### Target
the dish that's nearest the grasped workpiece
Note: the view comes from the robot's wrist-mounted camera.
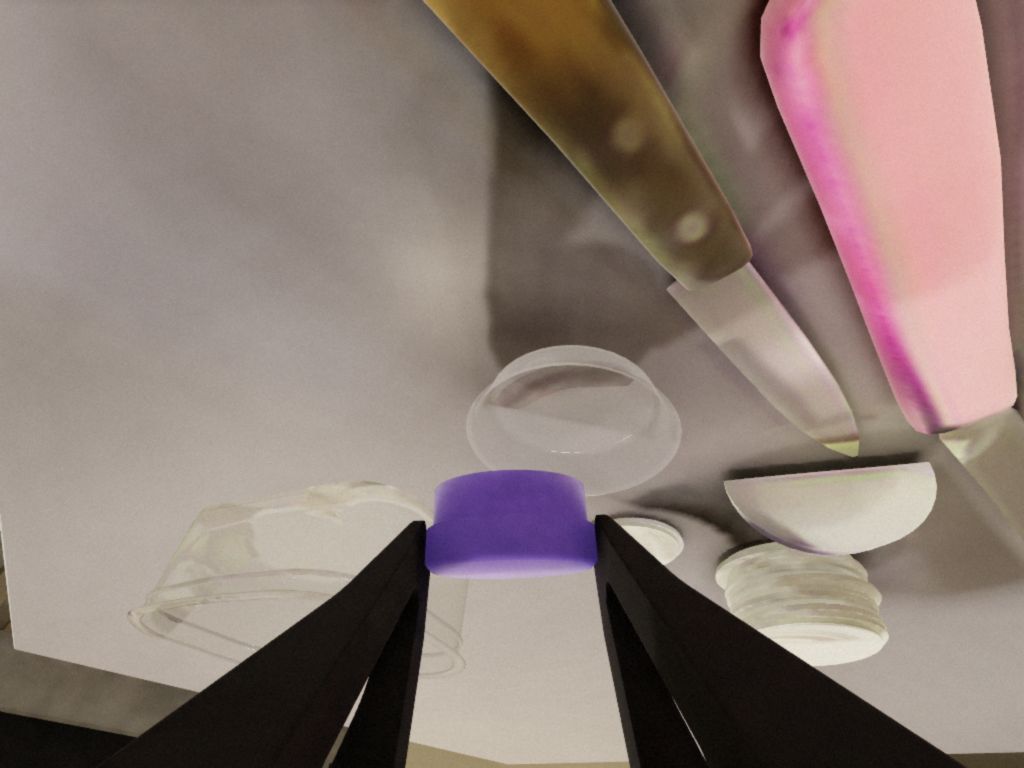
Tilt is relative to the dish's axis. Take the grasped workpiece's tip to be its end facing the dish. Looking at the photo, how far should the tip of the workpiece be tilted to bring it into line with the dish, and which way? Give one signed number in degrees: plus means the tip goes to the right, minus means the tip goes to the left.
7°
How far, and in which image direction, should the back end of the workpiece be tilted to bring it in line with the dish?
7° to the left
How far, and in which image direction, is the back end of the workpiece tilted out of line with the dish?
7° to the right
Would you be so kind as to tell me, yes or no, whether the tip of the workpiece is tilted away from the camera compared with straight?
No
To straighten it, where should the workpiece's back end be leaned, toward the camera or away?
It should be leaned toward the camera.
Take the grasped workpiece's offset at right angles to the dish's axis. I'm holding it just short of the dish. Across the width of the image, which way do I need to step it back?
To the right.
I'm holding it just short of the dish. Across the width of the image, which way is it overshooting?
To the left.
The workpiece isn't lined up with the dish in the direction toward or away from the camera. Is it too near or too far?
Too near
